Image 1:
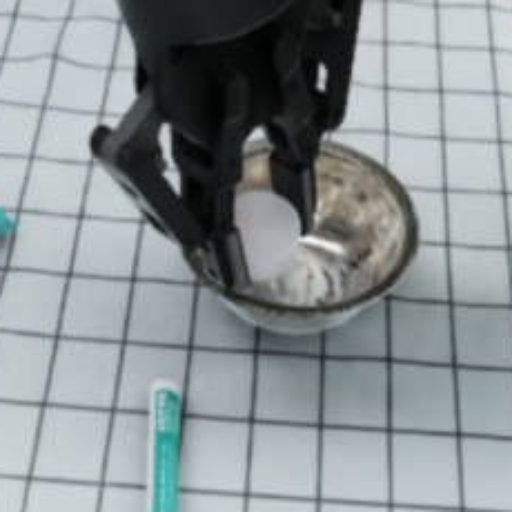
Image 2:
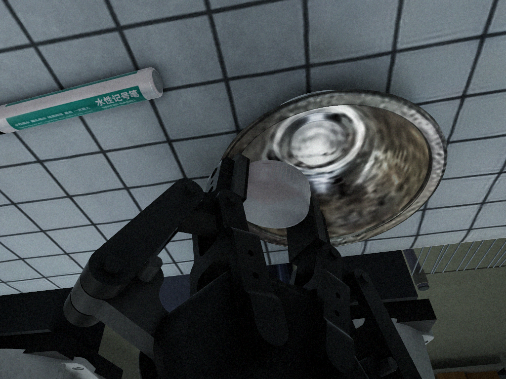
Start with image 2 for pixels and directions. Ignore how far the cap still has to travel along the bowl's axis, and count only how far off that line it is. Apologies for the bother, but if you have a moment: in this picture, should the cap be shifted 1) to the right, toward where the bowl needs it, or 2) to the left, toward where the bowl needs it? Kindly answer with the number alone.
1
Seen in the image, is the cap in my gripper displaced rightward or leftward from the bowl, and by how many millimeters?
Leftward, 29 mm
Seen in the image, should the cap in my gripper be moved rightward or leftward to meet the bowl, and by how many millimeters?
Rightward, 29 mm
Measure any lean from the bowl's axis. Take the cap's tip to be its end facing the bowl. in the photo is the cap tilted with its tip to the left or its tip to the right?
right
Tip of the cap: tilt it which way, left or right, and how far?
12° to the left
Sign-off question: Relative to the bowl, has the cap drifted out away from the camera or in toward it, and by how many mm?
In toward the camera, 22 mm
